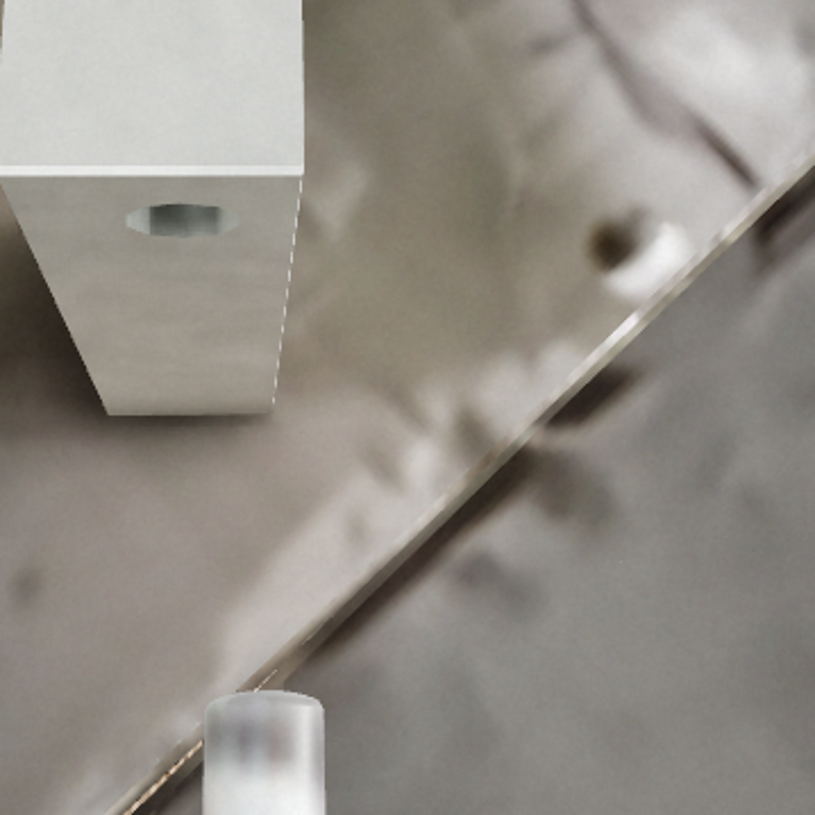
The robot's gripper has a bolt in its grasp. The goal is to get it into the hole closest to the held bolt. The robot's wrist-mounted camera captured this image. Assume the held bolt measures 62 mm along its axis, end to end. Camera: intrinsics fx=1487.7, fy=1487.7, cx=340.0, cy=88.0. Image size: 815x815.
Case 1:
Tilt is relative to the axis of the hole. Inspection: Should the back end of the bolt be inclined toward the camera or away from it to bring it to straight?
The back end should be inclined 4.4° away from the camera.

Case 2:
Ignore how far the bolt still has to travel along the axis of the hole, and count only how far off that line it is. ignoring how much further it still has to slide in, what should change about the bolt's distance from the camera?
make it farther

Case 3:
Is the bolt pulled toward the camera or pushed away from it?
pulled
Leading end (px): [263, 691]
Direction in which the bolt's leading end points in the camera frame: [-0.02, -0.90, 0.44]
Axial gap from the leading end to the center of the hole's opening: 27.6 mm
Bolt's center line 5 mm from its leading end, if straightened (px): [263, 795]
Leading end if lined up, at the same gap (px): [173, 693]
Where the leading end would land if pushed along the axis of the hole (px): [262, 193]
